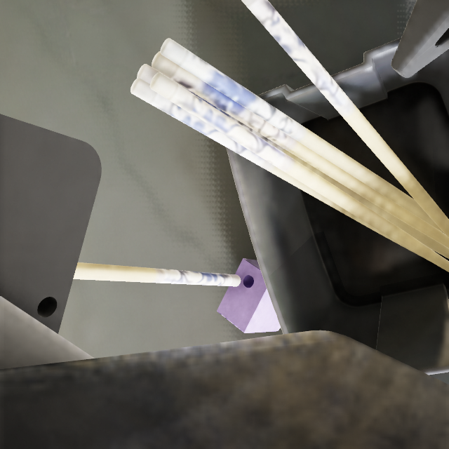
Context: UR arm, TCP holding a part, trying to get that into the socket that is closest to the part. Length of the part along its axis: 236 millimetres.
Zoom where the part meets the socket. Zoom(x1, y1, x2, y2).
zoom(190, 230, 290, 330)
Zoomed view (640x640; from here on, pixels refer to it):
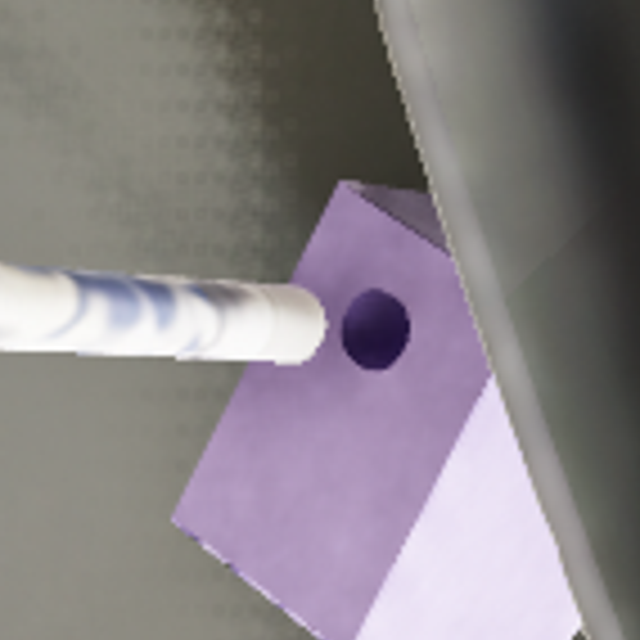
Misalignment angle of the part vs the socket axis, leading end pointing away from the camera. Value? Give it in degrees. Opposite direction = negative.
-1
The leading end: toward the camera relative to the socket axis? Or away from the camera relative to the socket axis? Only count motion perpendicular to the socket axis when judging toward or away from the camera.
away
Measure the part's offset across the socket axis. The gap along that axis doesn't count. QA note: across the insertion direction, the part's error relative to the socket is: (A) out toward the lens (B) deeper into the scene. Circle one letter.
B
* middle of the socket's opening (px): (375, 330)
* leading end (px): (299, 324)
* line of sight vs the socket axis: 33°
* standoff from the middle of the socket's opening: 2.4 mm
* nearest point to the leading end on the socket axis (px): (361, 328)
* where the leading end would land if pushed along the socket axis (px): (313, 325)
